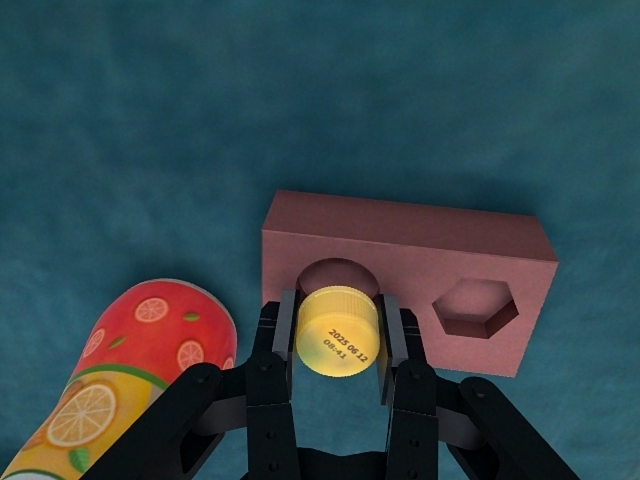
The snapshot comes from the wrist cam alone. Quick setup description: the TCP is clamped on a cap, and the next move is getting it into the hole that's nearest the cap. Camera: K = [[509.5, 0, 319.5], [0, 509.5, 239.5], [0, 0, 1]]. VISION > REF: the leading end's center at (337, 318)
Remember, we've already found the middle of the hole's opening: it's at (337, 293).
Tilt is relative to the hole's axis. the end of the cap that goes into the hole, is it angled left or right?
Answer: left
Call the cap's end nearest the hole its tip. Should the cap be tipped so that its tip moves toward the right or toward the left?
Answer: Its tip should move toward the right.
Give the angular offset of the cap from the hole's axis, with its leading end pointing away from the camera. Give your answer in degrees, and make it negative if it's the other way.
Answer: 3
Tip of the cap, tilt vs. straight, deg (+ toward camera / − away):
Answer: -3°
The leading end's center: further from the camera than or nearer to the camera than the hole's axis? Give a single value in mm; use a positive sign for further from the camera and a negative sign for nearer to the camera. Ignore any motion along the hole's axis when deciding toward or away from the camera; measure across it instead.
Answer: 1.7
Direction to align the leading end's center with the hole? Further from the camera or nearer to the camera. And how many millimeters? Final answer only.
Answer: nearer, 1.7 mm
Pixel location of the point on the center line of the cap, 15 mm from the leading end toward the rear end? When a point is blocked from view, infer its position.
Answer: (337, 344)
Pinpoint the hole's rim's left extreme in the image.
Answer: (295, 287)
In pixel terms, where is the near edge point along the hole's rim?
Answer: (341, 258)
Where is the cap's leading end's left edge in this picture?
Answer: (297, 314)
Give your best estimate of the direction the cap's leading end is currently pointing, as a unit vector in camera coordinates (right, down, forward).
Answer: [0.03, -0.51, 0.86]
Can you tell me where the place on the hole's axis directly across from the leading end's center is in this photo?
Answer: (334, 314)
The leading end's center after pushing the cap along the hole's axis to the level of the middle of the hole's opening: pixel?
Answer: (340, 296)
